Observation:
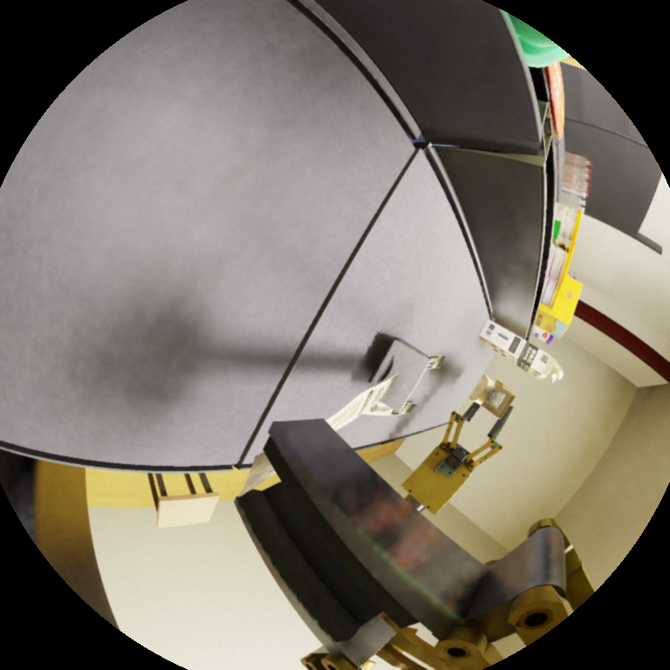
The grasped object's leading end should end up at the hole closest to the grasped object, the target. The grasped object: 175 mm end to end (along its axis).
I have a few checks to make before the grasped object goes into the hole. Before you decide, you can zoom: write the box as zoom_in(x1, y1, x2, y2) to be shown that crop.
zoom_in(330, 320, 430, 420)
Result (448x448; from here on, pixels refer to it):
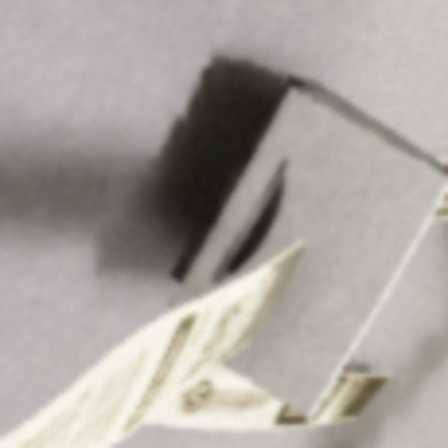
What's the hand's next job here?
Tilt the grasped object's back end 6° to the right and 3° toward the top of the picture, pivoting on its leading end. Shift the grasped object 0.0064 m to the left and 0.0127 m toward the top of the picture. Then guide it straight in.
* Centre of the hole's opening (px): [257, 226]
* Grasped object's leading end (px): [280, 291]
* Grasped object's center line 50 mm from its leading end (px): [201, 351]
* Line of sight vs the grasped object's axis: 19°
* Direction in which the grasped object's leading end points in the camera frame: [0.47, -0.01, 0.88]
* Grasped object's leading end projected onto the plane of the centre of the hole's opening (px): [286, 286]
